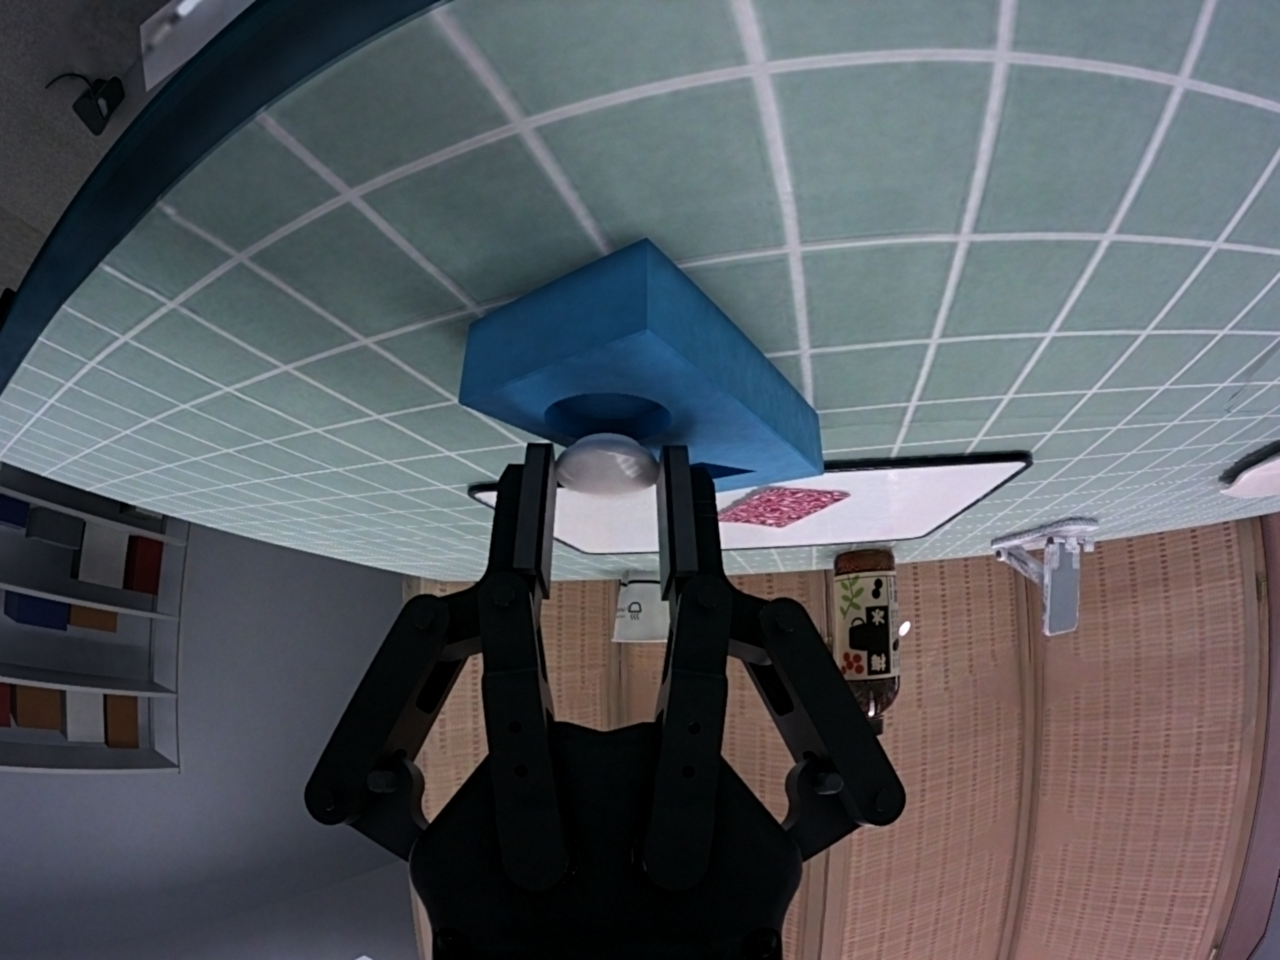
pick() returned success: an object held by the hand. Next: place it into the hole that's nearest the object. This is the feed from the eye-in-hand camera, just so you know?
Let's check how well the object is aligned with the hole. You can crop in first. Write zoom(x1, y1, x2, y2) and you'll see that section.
zoom(500, 320, 720, 540)
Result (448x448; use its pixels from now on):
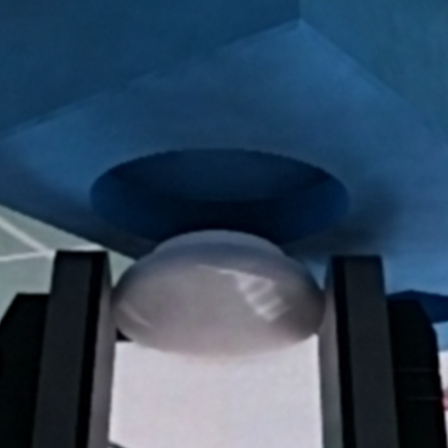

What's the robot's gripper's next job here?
Tilt the object's rear end 9.0 degrees away from the viewer, pivoting on its leading end. Move the object 16.6 mm toward the viewer. Then guide it straight in.
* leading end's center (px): [218, 265]
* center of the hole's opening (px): [219, 203]
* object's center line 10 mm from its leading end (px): [217, 330]
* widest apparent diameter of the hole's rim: 262 px
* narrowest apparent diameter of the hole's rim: 100 px
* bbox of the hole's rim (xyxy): [88, 148, 350, 248]
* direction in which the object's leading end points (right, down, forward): [-0.01, -0.91, 0.42]
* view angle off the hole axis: 67.7 degrees
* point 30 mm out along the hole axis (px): [214, 439]
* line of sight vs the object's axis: 61.8 degrees
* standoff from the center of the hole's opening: 2.4 mm
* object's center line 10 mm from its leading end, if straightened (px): [216, 334]
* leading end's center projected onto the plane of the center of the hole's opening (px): [218, 249]
